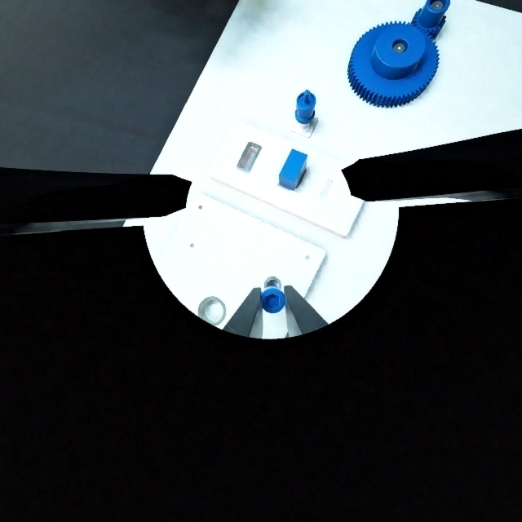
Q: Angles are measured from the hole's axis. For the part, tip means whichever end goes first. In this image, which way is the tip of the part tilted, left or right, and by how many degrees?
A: Left, 3 degrees

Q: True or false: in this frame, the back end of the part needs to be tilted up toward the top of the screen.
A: True

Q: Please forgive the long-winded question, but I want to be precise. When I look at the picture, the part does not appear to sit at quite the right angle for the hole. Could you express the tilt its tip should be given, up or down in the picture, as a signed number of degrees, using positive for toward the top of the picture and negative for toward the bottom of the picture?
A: -7°

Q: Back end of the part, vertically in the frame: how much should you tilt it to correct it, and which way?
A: 7°, up

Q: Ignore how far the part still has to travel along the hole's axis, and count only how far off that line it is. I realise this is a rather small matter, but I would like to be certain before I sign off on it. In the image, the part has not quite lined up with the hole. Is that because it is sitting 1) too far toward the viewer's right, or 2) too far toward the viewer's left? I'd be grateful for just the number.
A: 1

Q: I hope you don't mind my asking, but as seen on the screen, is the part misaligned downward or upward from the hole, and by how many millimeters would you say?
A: Downward, 4 mm

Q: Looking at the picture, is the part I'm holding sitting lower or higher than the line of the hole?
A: lower
